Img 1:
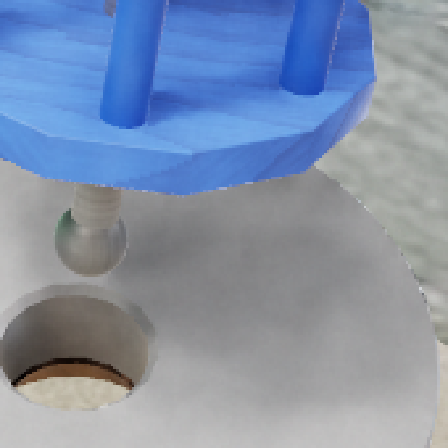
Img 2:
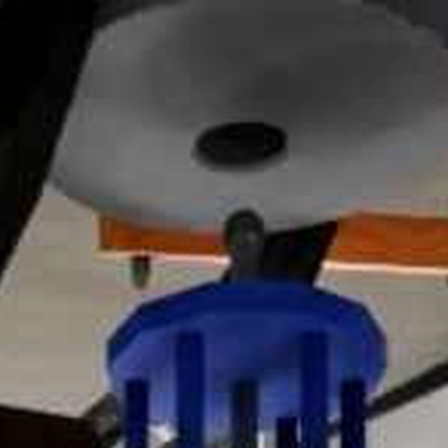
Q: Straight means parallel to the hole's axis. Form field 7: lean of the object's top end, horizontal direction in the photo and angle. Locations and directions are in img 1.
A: Right, 7°
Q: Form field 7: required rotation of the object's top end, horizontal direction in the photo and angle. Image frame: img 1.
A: Left, 7°
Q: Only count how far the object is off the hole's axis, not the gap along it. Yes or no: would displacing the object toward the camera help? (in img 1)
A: Yes
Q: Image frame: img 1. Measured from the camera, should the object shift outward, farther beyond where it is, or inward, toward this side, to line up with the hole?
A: Inward
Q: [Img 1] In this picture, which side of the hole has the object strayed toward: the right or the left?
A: It has strayed toward the right.
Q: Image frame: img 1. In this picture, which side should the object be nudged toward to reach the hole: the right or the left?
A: It should be nudged toward the left.
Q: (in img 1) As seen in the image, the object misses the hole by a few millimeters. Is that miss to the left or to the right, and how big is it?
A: To the right, 1.2 mm
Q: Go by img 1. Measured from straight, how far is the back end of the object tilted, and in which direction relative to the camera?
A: 12°, away from the camera
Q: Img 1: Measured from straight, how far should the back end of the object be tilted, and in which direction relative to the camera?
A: 12°, toward the camera
